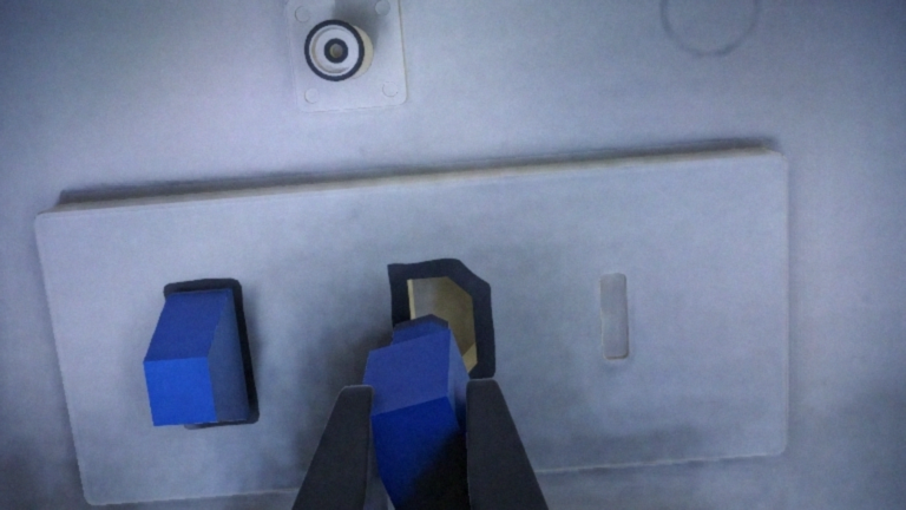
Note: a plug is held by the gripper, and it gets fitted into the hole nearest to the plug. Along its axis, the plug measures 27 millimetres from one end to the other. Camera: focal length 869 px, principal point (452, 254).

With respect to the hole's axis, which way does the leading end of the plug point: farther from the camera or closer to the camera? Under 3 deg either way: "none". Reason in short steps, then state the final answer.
If it were straight, the plug would be seen about 20° from end-on
It's seen about 32° from end-on
Its back end leans 32 - 20 = 12° farther from the camera, so its leading end points closer to the camera
Final answer: Closer
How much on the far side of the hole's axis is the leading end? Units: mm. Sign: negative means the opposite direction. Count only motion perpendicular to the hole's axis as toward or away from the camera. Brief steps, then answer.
Leading end at (437, 362), hole at (441, 335)
Gap along the axis ≈ 5.2 mm
Pushed straight in, it lands at (437, 352)
Its miss has a component of 17.2 px farther from the camera
Scale that way ≈ 6.01 px/mm
Offset = 17.2 / 6.01 = 2.9 mm
Final answer: 2.9
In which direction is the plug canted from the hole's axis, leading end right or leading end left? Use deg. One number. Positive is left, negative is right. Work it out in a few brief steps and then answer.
Leading end at (437, 362)
20 mm back along its center line: (430, 442)
If it were straight, that would be at (434, 414)
The difference has a component of 2.3 px left
At about 7.58 px/mm, that's 2.3 / 7.58 = 0.3 mm
Its back end leans asin(0.3 / 20) = 1° that way, so its leading end points right
Final answer: -1
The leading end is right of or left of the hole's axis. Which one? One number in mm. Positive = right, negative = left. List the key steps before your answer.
Leading end at (437, 362), hole at (441, 335)
Gap along the axis ≈ 5.2 mm
Pushed straight in, it lands at (437, 352)
Its miss has a component of 3.4 px left
Scale that way ≈ 6.29 px/mm
Offset = 3.4 / 6.29 = 0.5 mm
Final answer: -0.5
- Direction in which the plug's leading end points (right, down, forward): [0.02, -0.42, 0.91]
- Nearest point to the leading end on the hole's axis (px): (441, 345)
